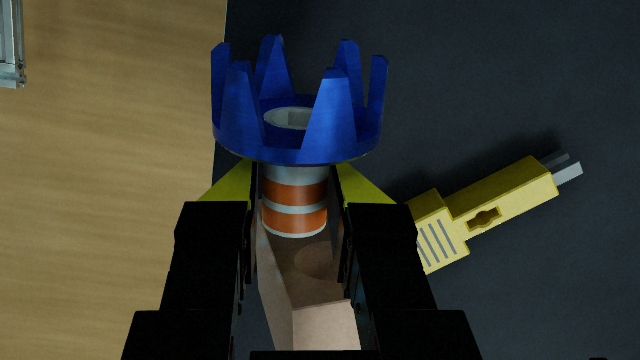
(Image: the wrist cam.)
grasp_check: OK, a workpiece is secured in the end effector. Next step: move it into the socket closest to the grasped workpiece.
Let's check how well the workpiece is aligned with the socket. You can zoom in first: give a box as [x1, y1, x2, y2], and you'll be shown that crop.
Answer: [170, 10, 500, 340]
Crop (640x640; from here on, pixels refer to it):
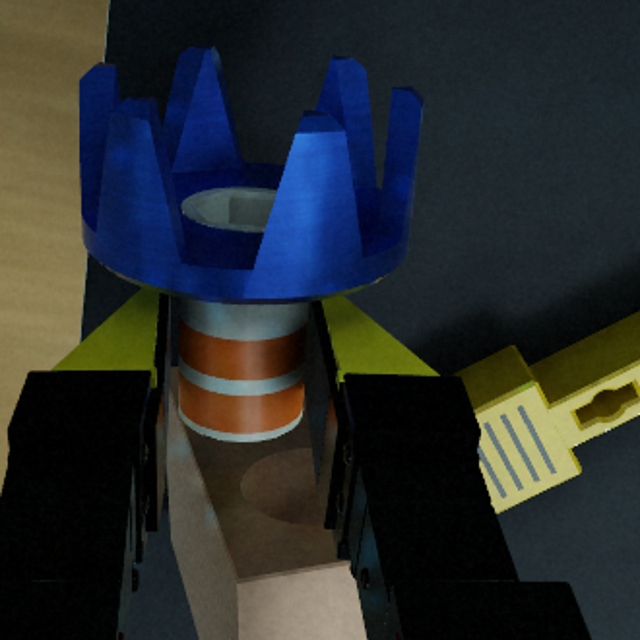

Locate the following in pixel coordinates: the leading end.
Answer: (240,410)

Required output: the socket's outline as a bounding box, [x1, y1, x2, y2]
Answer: [240, 448, 382, 524]

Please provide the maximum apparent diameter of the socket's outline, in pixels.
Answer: 142

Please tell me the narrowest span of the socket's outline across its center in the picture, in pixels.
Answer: 76

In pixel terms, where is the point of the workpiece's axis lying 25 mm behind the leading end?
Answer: (244,292)

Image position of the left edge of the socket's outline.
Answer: (240,485)

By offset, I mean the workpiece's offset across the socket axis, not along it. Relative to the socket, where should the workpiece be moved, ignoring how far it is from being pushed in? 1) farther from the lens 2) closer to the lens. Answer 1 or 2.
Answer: 2

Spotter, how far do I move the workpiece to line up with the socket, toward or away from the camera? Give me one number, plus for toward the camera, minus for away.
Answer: +1.5 mm

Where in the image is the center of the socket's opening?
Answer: (311,484)

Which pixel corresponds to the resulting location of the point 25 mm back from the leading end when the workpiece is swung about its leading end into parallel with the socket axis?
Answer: (237,290)

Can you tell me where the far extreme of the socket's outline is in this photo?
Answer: (309,448)

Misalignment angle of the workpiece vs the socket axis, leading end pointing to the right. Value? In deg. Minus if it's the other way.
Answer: -3

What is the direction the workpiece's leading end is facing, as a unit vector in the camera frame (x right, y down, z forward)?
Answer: [-0.05, 0.90, 0.43]

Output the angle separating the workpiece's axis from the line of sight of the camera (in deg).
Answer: 60

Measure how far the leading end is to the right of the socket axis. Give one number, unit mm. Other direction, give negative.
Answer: -13.8

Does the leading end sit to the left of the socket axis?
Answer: yes
